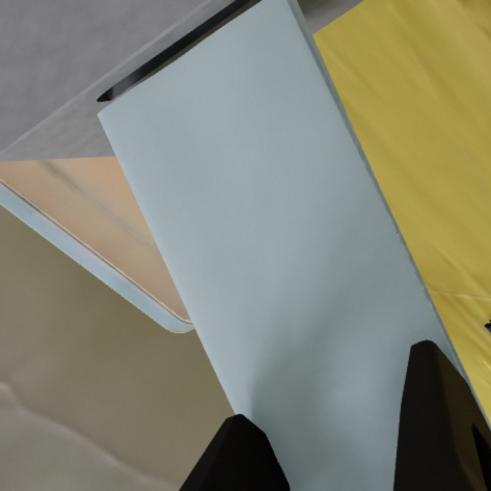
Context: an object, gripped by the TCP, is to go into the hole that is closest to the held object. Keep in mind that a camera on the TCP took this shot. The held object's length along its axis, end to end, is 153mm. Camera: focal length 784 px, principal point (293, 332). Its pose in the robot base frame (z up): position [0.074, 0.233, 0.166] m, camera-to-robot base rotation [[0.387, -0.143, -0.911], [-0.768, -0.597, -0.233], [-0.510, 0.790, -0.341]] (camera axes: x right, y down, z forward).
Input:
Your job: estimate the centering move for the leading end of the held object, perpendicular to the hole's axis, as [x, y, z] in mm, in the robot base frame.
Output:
[-2.3, -1.4, -2.7]

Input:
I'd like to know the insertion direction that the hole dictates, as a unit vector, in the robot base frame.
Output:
[0.00, 0.89, -0.45]

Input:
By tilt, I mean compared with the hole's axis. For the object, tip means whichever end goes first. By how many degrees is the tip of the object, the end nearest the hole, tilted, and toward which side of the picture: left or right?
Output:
2° to the right

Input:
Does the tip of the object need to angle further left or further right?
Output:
Further left

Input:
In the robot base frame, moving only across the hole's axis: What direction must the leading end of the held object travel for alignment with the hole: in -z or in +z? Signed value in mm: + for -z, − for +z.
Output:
2.7

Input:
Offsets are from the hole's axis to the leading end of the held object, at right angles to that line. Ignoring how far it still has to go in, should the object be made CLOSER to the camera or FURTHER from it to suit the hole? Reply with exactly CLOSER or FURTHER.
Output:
FURTHER

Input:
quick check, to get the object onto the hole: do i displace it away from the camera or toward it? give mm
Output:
away from the camera, 3.4 mm

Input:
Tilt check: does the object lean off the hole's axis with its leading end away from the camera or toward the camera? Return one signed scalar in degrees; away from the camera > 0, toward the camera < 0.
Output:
1

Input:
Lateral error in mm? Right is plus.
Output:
-1.6 mm

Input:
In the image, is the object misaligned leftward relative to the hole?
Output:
Yes

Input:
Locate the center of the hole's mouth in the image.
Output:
(188, 38)

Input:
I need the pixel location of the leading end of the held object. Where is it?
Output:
(186, 53)

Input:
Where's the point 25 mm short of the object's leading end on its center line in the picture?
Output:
(247, 183)

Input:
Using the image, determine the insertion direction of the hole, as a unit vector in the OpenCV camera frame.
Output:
[-0.45, -0.89, -0.05]

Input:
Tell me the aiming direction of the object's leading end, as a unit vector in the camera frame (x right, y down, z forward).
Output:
[-0.43, -0.90, -0.04]

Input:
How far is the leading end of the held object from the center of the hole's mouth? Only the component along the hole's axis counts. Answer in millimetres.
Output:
3.2 mm

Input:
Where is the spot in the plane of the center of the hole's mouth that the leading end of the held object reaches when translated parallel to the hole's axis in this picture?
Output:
(177, 36)

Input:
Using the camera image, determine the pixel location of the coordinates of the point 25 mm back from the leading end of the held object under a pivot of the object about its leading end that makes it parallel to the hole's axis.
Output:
(251, 182)
